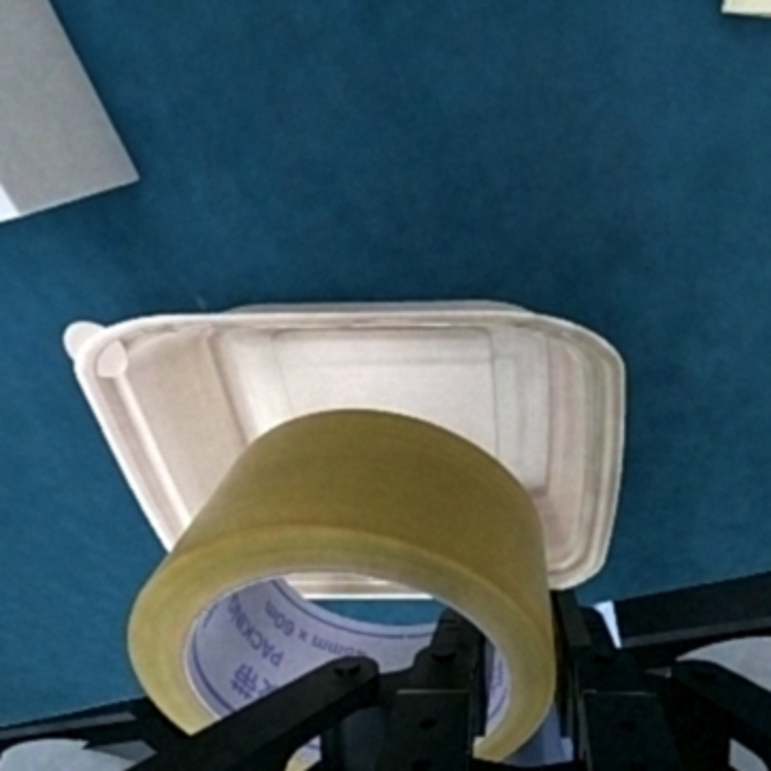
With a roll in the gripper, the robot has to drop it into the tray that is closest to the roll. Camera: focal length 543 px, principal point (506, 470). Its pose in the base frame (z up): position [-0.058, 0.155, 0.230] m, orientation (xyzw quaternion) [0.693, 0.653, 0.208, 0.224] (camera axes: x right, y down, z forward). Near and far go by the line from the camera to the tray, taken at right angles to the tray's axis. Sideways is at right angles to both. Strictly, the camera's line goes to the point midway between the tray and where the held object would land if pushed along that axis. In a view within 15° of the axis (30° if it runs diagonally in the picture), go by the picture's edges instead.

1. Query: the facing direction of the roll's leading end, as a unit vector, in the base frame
[0.02, -0.01, -1.00]
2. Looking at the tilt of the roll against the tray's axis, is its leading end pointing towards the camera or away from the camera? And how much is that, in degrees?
Away, 1.4 degrees
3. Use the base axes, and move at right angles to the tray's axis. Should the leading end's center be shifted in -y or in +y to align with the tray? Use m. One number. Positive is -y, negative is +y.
0.0125
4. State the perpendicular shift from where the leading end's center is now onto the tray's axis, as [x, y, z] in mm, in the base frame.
[2.9, -12.5, 0.0]
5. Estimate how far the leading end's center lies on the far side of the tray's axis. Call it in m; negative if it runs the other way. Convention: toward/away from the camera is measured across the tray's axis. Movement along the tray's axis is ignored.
-0.0077
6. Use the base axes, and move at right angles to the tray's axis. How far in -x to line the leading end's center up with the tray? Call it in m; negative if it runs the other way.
-0.0029
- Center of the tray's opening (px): (373, 481)
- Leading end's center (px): (385, 546)
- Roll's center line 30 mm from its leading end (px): (364, 621)
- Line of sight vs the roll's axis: 43.6 degrees
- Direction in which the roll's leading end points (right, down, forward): [0.00, -0.56, 0.83]
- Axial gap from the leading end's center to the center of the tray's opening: 0.0394 m
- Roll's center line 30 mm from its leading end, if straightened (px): (364, 623)
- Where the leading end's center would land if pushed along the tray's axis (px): (405, 473)
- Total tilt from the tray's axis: 1.5 degrees
